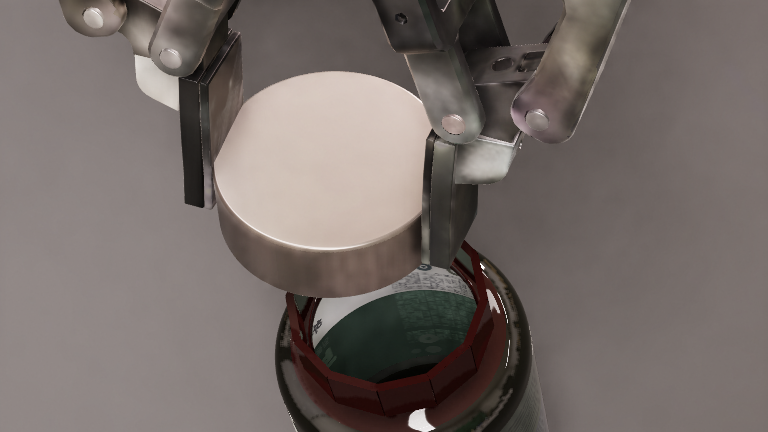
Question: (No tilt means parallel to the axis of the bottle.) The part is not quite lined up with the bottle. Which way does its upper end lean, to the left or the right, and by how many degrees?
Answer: To the right, 9°
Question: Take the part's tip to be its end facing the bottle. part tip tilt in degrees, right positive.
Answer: -9
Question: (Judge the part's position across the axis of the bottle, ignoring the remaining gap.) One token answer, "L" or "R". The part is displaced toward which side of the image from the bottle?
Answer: L
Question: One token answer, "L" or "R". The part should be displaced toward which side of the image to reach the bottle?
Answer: R
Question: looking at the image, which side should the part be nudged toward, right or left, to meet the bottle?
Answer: right
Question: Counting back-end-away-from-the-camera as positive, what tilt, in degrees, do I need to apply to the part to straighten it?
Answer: -9 degrees
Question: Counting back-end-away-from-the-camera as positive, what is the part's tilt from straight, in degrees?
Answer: 9 degrees
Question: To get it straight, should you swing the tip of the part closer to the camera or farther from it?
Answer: farther
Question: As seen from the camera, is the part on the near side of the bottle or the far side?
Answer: far
